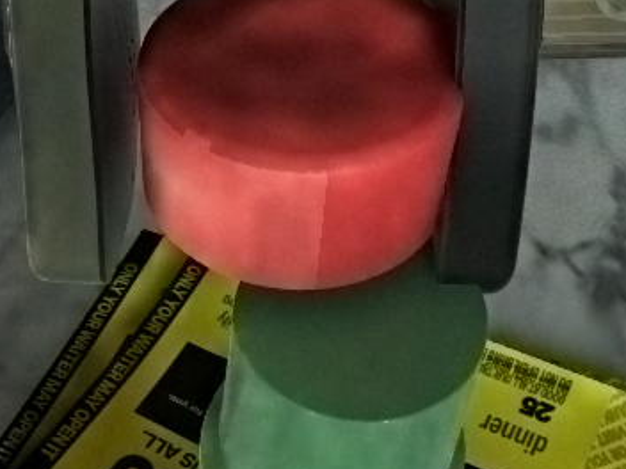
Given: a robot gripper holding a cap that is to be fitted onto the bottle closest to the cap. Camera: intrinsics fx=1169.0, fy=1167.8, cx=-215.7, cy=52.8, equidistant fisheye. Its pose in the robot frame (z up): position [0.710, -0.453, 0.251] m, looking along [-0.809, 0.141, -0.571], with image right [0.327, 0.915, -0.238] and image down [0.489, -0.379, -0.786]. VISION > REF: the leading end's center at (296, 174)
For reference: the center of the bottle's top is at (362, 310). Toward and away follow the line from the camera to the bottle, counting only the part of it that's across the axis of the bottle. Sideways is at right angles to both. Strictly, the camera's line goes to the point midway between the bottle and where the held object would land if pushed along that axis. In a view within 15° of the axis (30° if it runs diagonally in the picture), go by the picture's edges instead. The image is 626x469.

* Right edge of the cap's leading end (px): (448, 186)
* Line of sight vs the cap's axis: 46 degrees
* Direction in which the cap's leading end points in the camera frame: [0.24, 0.78, 0.57]
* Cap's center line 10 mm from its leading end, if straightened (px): (301, 81)
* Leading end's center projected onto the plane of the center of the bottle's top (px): (294, 198)
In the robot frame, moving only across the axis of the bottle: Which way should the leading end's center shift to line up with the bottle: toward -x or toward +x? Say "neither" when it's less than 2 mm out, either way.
+x
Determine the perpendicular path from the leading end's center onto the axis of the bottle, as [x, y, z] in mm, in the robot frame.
[13.1, -3.1, 0.0]
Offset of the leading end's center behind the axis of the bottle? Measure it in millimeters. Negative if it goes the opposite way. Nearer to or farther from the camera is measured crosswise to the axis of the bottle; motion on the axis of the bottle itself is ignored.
11.6
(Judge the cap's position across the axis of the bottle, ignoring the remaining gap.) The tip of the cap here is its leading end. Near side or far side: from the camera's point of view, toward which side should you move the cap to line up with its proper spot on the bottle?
Near side
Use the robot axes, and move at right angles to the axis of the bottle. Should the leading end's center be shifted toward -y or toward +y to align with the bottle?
-y
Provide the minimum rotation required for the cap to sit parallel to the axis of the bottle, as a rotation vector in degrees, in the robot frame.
[0, 0, 0]
